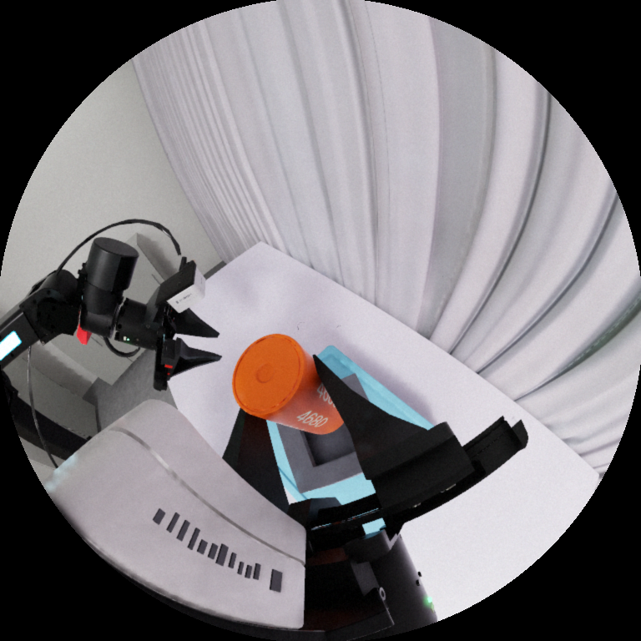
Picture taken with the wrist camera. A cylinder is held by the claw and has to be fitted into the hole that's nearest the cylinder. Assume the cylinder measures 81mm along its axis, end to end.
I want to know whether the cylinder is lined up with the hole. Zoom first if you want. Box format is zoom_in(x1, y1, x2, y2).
zoom_in(250, 330, 420, 500)
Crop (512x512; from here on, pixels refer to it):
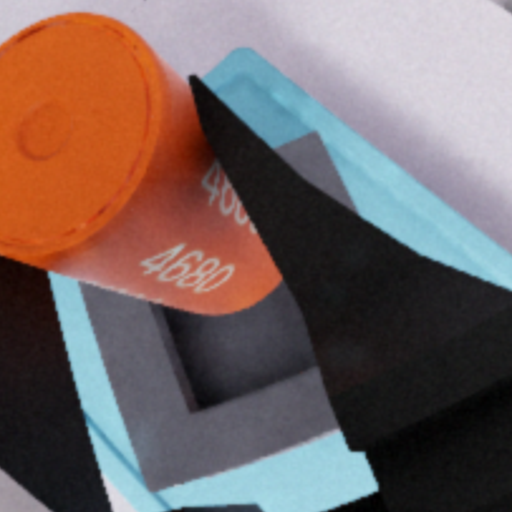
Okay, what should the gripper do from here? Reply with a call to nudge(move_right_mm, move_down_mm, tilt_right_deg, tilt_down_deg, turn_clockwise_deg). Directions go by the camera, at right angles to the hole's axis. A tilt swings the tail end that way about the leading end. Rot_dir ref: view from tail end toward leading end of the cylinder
nudge(1.7, 18.3, 12, -1, 0)
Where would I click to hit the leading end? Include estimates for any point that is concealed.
[217, 231]
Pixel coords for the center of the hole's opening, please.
[239, 309]
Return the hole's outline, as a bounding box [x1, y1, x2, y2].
[135, 206, 351, 414]
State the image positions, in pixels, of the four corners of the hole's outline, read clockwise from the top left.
[135, 265], [284, 206], [351, 351], [189, 414]
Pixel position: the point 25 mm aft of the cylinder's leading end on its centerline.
[178, 209]
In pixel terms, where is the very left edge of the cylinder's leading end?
[140, 237]
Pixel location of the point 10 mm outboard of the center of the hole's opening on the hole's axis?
[234, 305]
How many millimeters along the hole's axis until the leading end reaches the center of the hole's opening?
Can't tell exactly when looking along the axis: roughly 10 to 32 mm. A look from the side would help.
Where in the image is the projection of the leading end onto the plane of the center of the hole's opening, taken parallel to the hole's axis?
[232, 252]
